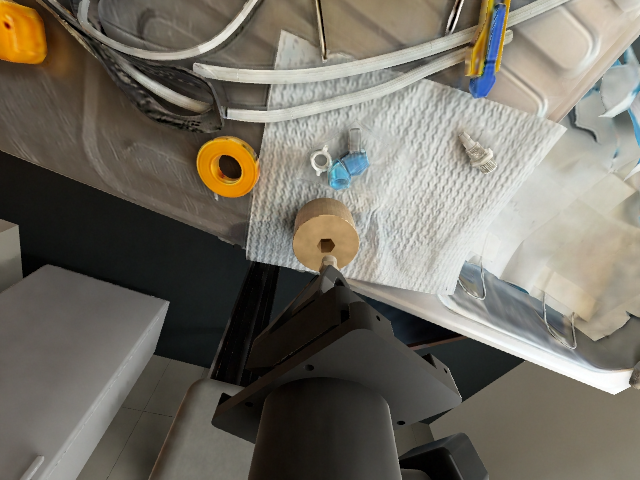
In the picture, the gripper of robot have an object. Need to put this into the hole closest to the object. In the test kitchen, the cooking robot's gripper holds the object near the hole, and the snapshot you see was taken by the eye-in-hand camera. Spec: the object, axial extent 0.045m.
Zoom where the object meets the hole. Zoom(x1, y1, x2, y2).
zoom(290, 200, 390, 300)
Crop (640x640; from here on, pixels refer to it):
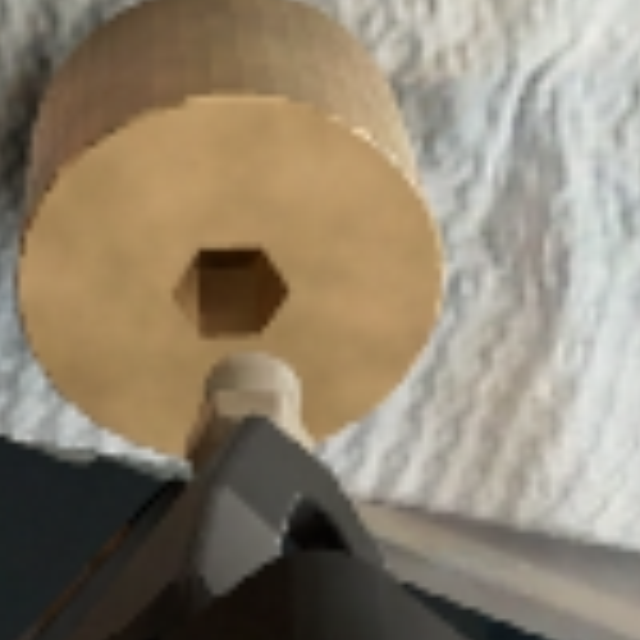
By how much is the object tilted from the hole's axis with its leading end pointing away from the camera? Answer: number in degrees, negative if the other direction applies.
3
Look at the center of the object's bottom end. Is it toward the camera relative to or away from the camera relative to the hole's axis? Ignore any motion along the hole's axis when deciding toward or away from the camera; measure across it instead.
away
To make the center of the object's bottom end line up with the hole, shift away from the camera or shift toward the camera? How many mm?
5.8 mm toward
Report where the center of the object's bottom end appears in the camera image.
[251, 390]
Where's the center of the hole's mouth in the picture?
[230, 292]
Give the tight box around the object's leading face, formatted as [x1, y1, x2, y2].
[204, 349, 300, 430]
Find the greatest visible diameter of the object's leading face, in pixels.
97
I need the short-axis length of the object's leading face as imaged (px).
81
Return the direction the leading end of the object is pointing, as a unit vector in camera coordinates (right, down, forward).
[0.07, -0.46, 0.88]
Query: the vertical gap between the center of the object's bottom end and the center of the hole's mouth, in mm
16.9
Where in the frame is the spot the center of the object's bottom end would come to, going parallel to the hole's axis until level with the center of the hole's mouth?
[244, 324]
